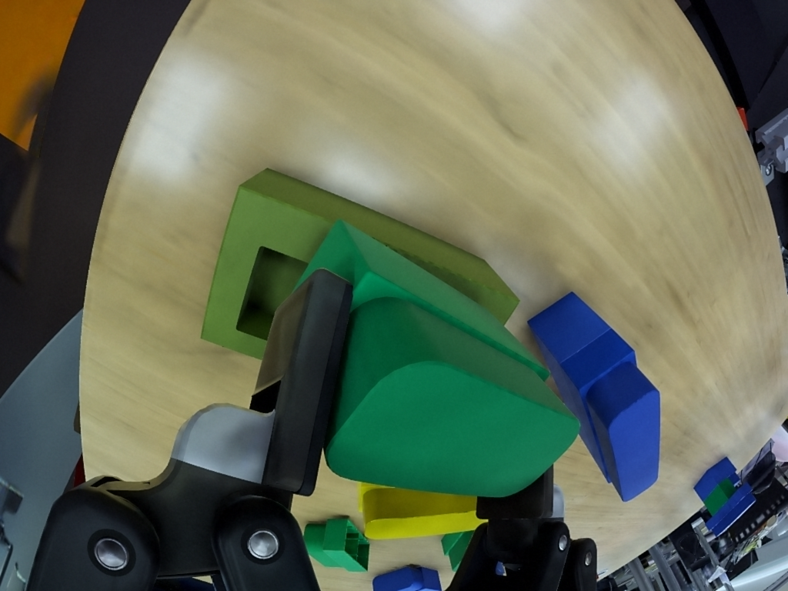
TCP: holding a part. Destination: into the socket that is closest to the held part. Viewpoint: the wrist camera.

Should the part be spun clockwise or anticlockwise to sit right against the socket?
anticlockwise
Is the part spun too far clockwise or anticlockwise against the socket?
clockwise
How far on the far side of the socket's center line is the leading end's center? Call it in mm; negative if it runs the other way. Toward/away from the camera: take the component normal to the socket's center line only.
-8
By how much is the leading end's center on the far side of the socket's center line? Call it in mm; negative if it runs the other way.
-8
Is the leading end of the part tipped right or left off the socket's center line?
left
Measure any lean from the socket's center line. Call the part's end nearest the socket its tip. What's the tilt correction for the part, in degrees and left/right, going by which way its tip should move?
9.5° right
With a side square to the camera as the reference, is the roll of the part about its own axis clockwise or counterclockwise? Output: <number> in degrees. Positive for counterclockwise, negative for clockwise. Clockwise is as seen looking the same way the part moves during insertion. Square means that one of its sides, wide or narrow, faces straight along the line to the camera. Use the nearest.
27.0
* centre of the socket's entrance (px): [336, 322]
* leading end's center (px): [395, 309]
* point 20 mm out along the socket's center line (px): [335, 357]
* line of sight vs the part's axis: 33.6°
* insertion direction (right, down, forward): [-0.12, -0.46, 0.88]
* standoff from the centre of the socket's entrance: 9 mm
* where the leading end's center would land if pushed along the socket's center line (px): [392, 296]
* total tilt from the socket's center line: 9.5°
